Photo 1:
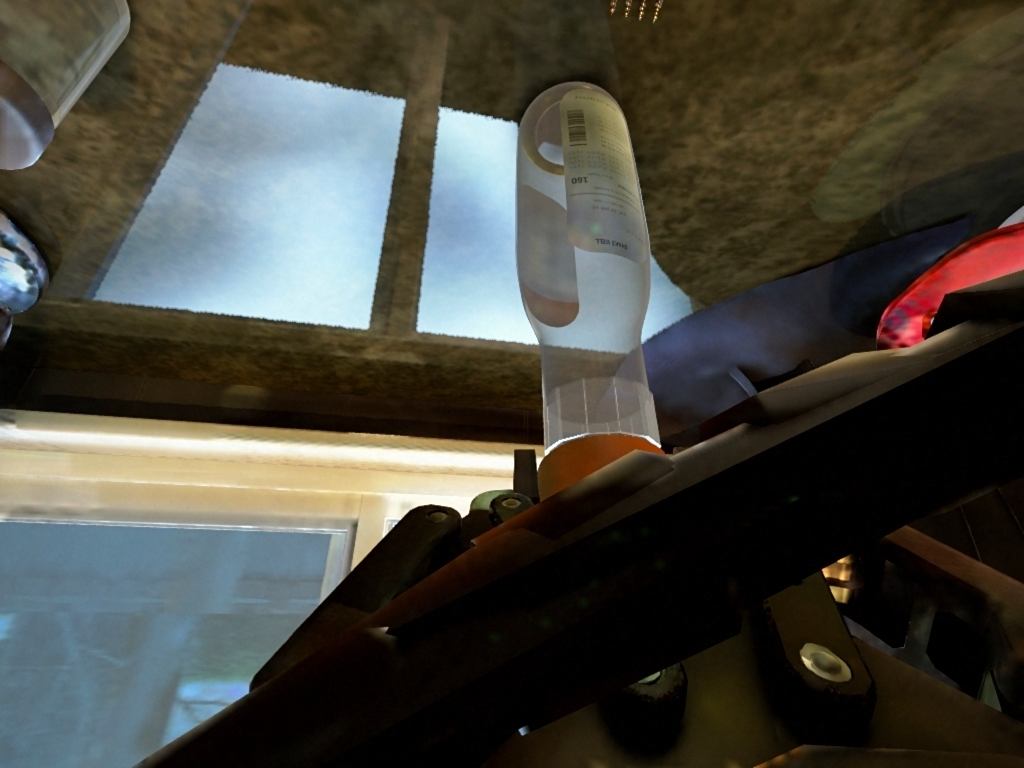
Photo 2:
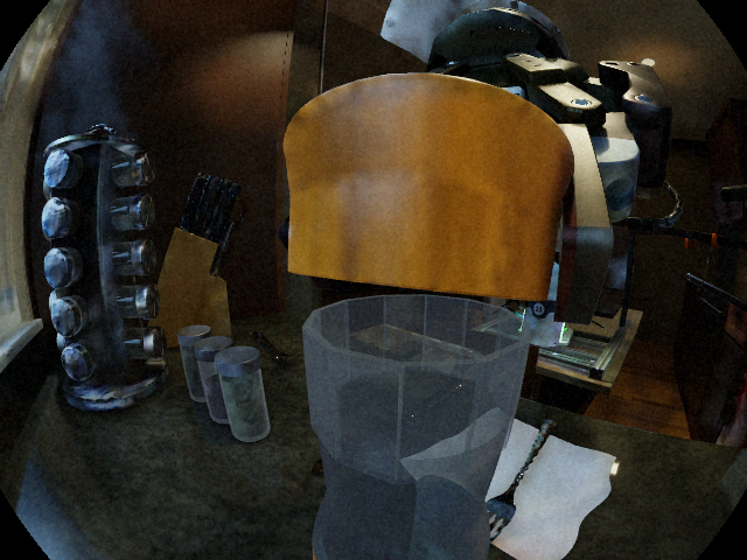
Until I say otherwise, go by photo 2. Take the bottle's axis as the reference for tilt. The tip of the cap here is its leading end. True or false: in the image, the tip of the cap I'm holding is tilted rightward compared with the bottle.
False
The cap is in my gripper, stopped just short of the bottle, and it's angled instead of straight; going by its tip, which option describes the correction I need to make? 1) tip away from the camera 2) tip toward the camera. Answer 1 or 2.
1
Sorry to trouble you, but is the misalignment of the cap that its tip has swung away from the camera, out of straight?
No
